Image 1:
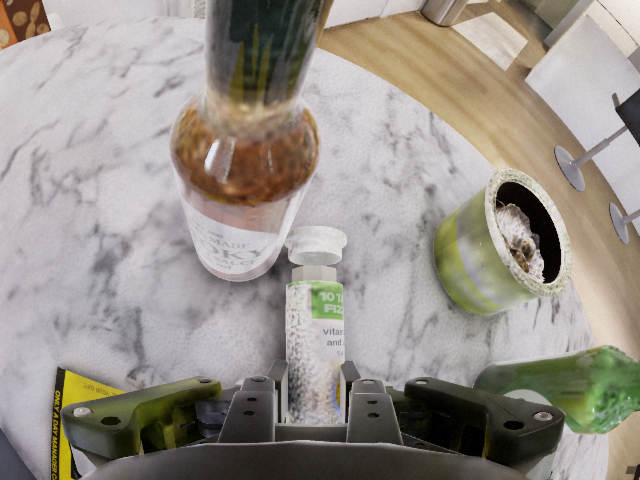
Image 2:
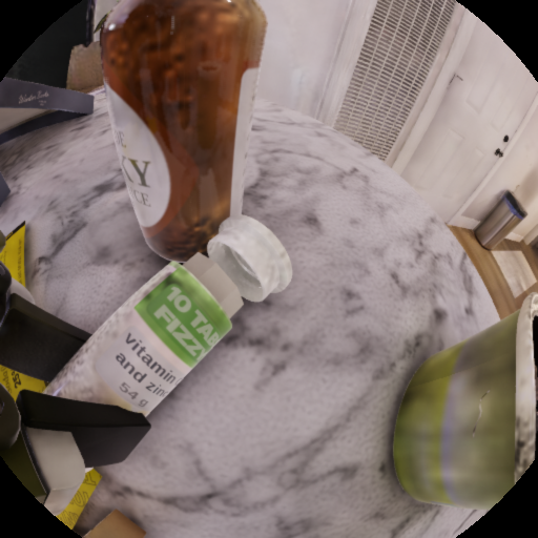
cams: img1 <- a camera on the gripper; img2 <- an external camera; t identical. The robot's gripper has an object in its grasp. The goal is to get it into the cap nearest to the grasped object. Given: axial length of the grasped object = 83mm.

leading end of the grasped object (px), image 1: (314, 270)
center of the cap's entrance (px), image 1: (315, 259)
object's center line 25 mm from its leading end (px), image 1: (314, 318)
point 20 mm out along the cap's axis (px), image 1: (315, 296)
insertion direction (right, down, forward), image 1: [0.00, -0.94, 0.35]
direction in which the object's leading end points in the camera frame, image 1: [-0.01, -0.94, 0.33]
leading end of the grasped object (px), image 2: (217, 280)
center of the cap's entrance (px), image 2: (233, 272)
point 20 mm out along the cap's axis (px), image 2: (192, 310)
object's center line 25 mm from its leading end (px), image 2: (162, 332)
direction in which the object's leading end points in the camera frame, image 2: [0.62, -0.62, 0.48]
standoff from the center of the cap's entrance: 7.0 mm
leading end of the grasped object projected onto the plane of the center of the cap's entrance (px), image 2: (232, 267)
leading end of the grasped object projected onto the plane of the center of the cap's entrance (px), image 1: (314, 257)
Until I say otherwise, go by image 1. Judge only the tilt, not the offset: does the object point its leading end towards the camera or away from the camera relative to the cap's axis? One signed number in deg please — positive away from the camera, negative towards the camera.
-1
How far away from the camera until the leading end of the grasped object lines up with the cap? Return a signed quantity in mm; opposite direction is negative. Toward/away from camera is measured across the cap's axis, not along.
+2.6
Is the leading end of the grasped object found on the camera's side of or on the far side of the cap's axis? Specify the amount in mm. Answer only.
2.6 mm to the camera's side
